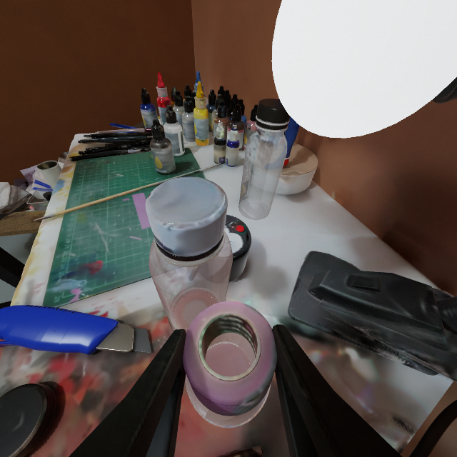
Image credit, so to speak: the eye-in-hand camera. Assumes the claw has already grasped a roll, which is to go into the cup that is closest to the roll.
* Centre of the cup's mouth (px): (228, 365)
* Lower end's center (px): (230, 358)
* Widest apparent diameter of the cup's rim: 104 px
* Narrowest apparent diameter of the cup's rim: 84 px
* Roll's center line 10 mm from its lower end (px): (229, 349)
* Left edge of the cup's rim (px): (186, 365)
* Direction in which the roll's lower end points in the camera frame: [0.02, 0.81, 0.59]
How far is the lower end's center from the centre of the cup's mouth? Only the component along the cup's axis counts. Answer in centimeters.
Unclear when looking along the axis: about 2.00 to 3.60 cm. A side view would help.
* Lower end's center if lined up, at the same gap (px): (232, 356)
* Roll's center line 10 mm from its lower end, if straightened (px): (231, 354)
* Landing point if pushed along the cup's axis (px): (227, 366)
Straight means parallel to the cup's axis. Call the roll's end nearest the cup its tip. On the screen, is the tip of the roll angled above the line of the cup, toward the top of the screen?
No
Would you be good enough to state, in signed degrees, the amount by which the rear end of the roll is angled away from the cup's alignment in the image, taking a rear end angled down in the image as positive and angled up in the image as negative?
-11.9°
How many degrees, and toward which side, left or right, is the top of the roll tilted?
4.0 degrees, left
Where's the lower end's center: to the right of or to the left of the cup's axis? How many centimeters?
0.09 cm left
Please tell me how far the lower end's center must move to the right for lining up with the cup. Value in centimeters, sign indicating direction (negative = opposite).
0.09
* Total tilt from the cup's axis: 12.6 degrees
